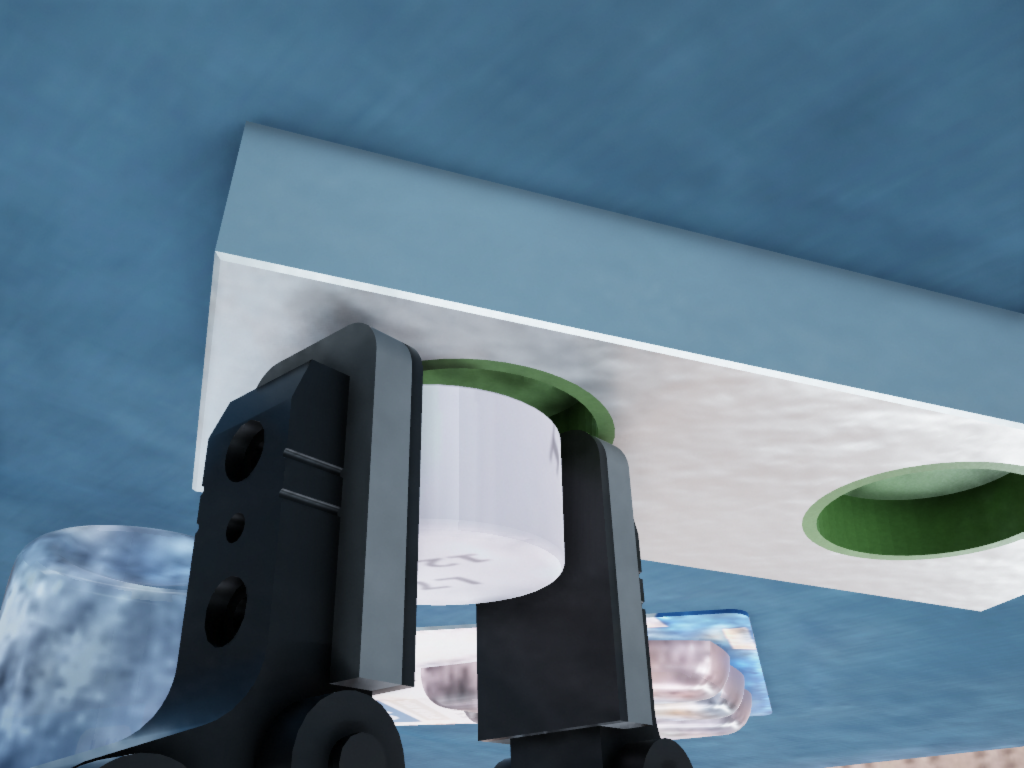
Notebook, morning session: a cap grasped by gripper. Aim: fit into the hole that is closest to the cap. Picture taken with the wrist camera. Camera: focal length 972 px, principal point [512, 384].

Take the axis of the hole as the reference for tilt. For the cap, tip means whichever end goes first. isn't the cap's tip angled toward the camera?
yes

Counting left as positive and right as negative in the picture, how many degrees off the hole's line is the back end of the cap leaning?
-2.5°

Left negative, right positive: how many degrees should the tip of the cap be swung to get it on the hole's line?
2.5°

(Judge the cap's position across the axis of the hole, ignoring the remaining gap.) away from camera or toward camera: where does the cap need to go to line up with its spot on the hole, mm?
away from camera, 9 mm

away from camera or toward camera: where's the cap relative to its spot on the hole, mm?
toward camera, 9 mm

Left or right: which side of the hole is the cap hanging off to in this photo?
left
